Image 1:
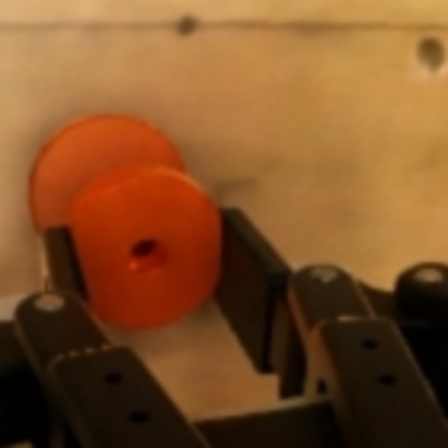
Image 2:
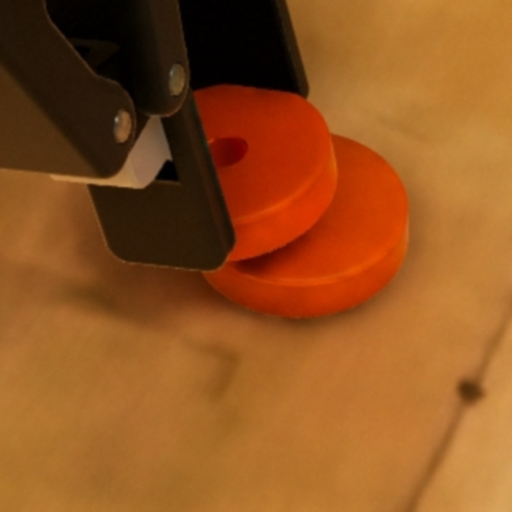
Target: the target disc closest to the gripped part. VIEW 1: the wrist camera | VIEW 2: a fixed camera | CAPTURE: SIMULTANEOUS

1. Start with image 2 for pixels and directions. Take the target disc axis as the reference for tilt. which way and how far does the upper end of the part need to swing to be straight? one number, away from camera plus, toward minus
-3°
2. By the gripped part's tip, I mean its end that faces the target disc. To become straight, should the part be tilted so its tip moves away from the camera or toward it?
It should be tilted so its tip moves away from the camera.
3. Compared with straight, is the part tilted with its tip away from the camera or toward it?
It's tilted with its tip toward the camera.
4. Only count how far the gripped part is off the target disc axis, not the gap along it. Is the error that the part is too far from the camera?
No
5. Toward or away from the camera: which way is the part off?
Toward the camera
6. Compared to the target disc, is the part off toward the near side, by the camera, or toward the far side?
Toward the near side, 1.3 mm.
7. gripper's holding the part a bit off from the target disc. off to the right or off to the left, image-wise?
to the left
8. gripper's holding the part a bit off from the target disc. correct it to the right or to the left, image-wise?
to the right
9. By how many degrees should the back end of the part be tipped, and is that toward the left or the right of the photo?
8°, toward the right.
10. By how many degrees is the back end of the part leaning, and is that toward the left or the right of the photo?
8°, toward the left.
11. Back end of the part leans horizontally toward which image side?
Left
